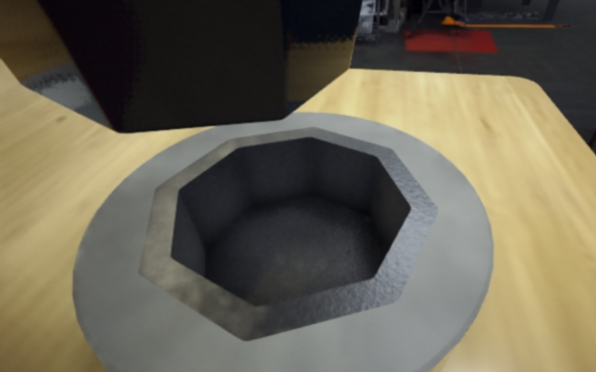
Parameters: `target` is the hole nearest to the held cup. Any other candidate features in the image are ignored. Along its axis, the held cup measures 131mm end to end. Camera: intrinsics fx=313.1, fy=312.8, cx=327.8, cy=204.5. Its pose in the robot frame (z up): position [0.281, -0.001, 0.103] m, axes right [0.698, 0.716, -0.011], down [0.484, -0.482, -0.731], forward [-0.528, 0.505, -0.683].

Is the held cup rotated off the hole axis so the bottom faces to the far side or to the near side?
Far side

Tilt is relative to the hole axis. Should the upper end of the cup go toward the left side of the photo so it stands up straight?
Yes

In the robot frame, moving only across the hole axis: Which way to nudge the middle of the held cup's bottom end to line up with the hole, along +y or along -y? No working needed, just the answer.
+y

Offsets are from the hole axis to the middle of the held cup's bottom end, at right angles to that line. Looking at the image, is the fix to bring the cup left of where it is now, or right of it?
The fix is to bring it right.

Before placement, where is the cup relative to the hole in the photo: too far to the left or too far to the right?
It's too far to the left.

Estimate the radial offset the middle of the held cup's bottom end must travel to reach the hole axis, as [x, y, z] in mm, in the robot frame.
[7.5, 10.2, 0.0]

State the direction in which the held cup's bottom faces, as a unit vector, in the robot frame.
[-0.10, -0.01, -0.99]

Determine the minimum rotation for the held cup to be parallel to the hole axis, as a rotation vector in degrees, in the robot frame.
[1, -6, 0]

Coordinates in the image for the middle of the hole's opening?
(290, 198)

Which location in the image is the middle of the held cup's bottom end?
(204, 53)

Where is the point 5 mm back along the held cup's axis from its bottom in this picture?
(197, 24)

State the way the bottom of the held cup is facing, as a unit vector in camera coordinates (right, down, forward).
[-0.07, 0.68, 0.73]

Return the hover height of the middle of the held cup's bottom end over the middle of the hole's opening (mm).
38

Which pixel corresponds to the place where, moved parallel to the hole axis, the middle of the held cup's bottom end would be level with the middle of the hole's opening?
(243, 203)

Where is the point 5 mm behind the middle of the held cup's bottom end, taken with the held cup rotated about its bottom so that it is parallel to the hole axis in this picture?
(196, 23)
